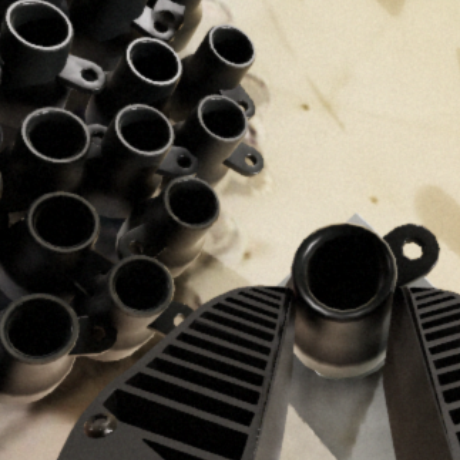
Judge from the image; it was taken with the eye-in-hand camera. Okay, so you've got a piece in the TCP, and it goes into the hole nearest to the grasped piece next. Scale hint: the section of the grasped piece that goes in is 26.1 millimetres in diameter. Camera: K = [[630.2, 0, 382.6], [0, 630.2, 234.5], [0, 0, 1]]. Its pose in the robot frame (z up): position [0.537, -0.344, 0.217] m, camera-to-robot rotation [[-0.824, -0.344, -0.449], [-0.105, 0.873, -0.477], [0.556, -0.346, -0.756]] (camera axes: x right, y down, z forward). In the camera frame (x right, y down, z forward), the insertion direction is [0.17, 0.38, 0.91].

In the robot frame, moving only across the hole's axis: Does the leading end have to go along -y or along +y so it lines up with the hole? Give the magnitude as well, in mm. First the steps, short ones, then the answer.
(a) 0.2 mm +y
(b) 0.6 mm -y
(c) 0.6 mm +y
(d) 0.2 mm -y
Move right ≈ 0.2 mm, along [-0.72, -0.09, 0.69]
Move down in the image ≈ -0.6 mm, along [-0.14, 0.99, -0.03]
y: 0.2 × -0.09 + -0.6 × 0.99 = -0.6 mm
Final answer: b
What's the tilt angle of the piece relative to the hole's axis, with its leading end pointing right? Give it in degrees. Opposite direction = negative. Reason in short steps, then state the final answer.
Leading end at [342, 321]
30 mm back along its center line: [343, 287]
If it were straight, that would be at [306, 280]
The difference has a component of 36.3 px right
At about 5.11 px/mm, that's 36.3 / 5.11 = 7.1 mm
Its back end leans asin(7.1 / 30) = 14° that way, so its leading end points left
Final answer: -14
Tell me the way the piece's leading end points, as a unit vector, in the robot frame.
[-0.48, -0.14, -0.87]
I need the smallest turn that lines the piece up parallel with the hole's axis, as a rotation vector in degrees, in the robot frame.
[0, 14, -2]
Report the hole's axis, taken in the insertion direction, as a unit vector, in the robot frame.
[-0.68, -0.12, -0.73]
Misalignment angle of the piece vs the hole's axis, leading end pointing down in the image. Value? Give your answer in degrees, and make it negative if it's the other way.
-3
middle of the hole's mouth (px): [346, 322]
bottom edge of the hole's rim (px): [345, 381]
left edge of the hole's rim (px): [291, 325]
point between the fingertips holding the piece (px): [342, 330]
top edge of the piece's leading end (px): [343, 267]
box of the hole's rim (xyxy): [292, 269, 402, 380]
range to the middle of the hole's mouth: 15.3 cm
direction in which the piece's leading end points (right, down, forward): [-0.07, 0.34, 0.94]
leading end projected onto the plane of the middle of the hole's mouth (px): [345, 325]
